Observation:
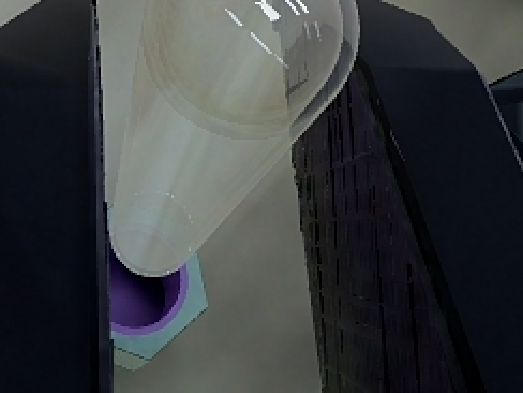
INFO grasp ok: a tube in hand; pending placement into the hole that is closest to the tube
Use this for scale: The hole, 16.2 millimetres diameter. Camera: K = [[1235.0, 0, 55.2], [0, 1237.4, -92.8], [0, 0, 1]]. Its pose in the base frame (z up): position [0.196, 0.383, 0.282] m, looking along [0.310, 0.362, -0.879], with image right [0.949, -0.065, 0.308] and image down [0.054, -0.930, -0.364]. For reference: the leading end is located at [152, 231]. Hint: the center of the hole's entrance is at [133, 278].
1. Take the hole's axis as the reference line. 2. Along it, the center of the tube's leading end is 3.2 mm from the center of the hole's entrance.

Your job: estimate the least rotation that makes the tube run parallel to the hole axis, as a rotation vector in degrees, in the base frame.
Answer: [-2, 1, -1]

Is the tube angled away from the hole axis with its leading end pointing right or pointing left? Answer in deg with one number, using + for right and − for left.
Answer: 1

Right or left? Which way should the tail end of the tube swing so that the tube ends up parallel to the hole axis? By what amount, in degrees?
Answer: Right, 1°

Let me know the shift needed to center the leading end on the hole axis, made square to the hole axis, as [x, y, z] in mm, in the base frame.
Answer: [-3.6, -7.2, -1.1]

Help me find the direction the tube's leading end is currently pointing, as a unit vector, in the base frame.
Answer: [0.34, 0.03, -0.94]

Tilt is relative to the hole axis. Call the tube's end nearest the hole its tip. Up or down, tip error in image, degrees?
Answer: Up 2°

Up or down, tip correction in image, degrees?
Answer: Down 2°

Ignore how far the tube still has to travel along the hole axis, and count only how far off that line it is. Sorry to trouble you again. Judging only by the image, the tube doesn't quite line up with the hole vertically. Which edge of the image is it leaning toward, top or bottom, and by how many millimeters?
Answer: Top, 7 mm

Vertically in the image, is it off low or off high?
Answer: High

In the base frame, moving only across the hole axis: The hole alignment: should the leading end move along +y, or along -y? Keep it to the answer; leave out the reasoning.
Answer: -y
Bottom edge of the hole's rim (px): [135, 328]
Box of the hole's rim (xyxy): [87, 230, 180, 327]
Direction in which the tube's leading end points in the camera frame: [0.03, 0.34, 0.94]
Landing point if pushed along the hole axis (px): [151, 234]
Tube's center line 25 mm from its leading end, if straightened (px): [163, 210]
